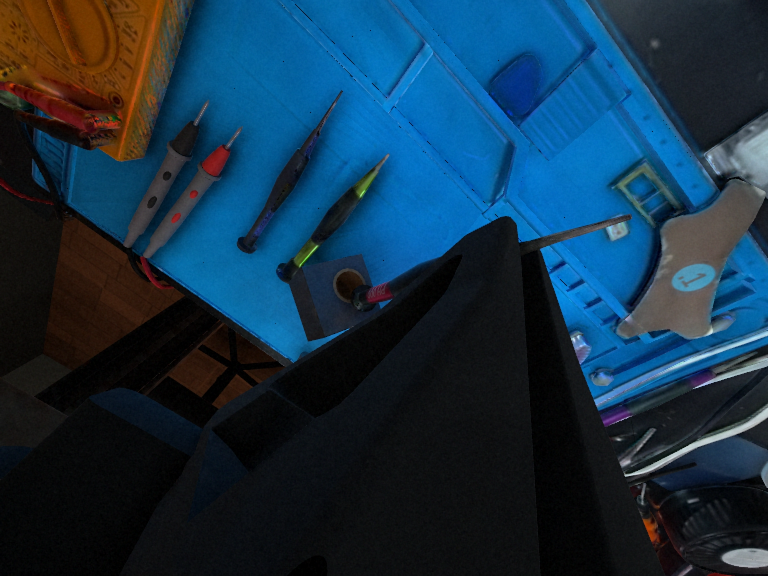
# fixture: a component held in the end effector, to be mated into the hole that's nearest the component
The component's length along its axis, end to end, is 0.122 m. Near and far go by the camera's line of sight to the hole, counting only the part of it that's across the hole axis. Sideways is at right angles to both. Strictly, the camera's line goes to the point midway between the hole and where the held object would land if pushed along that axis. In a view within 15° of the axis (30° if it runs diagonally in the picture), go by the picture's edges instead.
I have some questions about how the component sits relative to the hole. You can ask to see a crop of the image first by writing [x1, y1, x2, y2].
[320, 230, 430, 340]
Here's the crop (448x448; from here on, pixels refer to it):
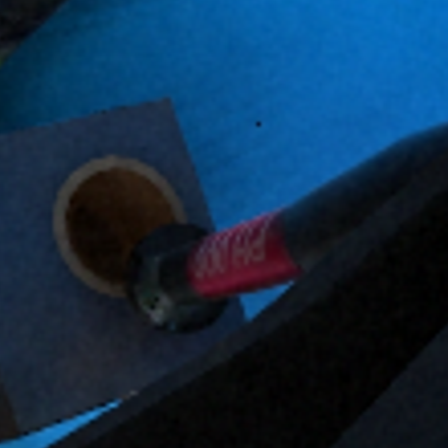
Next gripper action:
Tilt the component's back end 3° up in the image and 5° away from the camera, pivoting on its leading end. Shift the component 9.7 mm up in the image and 0.7 mm toward the camera. Then push it straight in.
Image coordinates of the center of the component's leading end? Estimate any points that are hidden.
[171, 281]
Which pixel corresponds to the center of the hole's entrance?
[123, 226]
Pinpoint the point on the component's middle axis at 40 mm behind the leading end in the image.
[310, 239]
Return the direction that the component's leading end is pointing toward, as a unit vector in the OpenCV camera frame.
[-0.44, 0.15, 0.89]
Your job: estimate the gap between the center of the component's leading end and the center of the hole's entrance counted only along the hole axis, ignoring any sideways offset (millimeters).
3.6 mm
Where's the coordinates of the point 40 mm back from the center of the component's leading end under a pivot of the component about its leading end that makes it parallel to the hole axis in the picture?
[324, 209]
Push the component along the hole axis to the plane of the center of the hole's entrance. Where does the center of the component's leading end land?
[160, 285]
